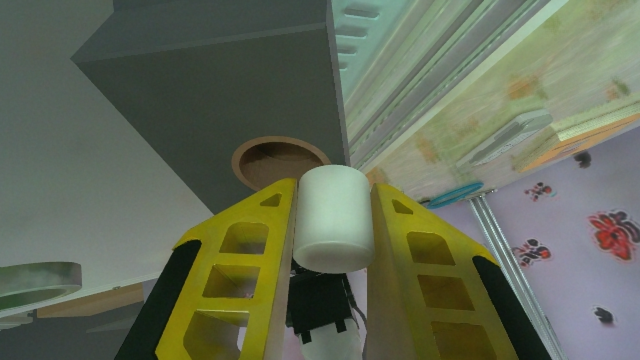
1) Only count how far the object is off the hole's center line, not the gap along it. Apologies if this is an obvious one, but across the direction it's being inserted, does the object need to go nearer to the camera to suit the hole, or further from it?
nearer

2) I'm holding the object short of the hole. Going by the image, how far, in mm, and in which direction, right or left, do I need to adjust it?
17.3 mm, left

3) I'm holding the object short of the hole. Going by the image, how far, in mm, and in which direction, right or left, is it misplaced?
17.3 mm, right

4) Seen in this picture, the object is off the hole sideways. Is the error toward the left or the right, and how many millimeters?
Toward the right, 17.3 mm
